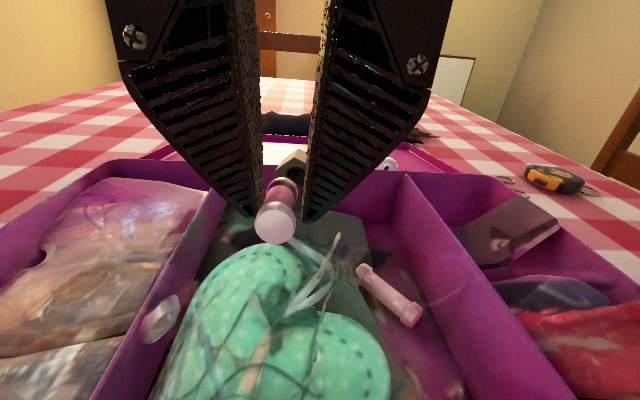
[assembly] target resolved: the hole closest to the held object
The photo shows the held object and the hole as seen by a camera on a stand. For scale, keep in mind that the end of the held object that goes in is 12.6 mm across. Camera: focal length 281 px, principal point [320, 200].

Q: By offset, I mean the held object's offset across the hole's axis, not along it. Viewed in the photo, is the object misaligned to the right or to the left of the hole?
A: Left

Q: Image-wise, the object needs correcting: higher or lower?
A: Lower

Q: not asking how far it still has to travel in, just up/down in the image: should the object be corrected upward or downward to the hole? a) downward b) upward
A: a
